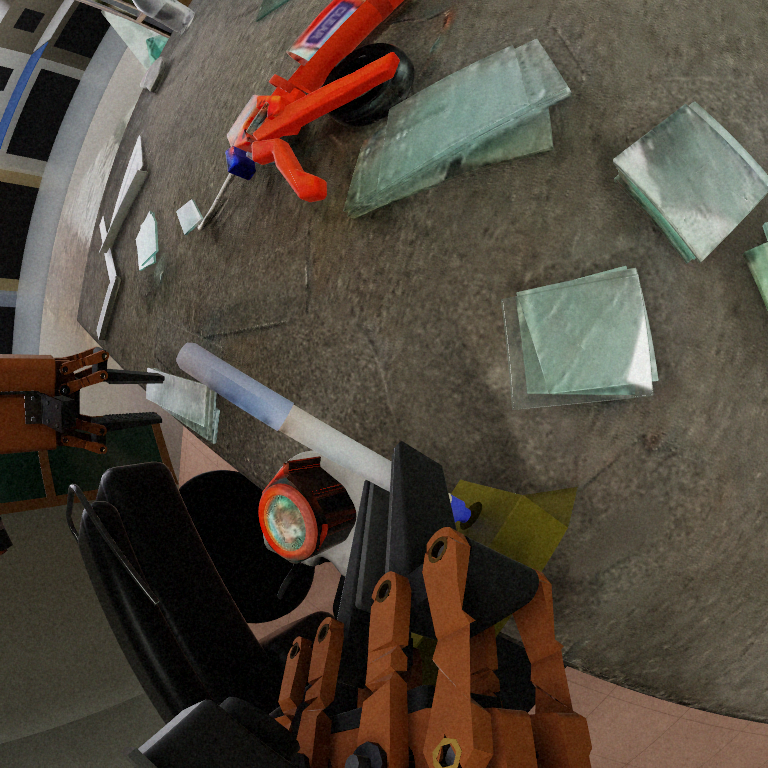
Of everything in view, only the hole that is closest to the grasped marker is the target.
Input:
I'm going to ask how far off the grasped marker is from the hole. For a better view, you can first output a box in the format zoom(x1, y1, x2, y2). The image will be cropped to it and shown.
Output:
zoom(420, 470, 520, 570)
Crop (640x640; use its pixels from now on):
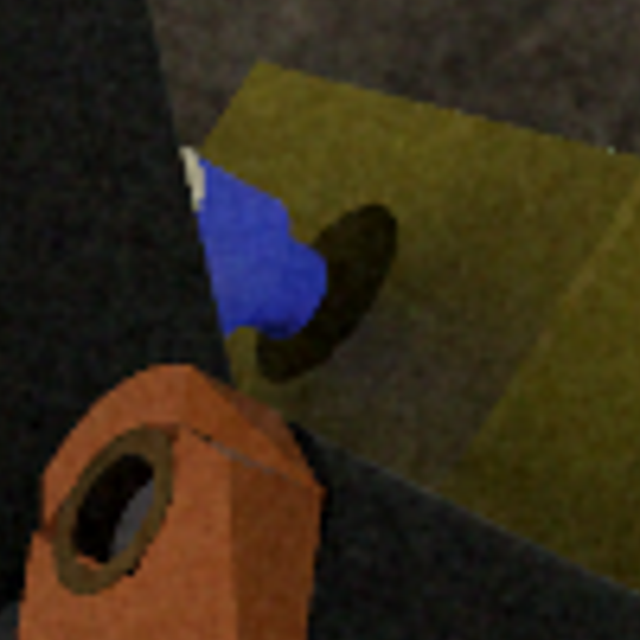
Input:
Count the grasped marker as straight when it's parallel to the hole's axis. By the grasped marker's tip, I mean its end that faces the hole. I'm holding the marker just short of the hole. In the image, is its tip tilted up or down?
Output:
Up
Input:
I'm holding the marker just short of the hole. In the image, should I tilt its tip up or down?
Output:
Down
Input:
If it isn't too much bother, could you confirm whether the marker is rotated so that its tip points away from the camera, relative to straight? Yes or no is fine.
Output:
Yes
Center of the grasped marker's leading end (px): [293, 294]
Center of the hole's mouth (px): [325, 292]
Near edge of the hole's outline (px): [364, 317]
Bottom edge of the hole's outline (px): [264, 378]
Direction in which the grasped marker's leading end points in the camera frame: [0.82, 0.52, 0.25]
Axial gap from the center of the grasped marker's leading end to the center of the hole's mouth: 0.0015 m
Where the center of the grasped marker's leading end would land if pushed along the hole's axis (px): [309, 305]
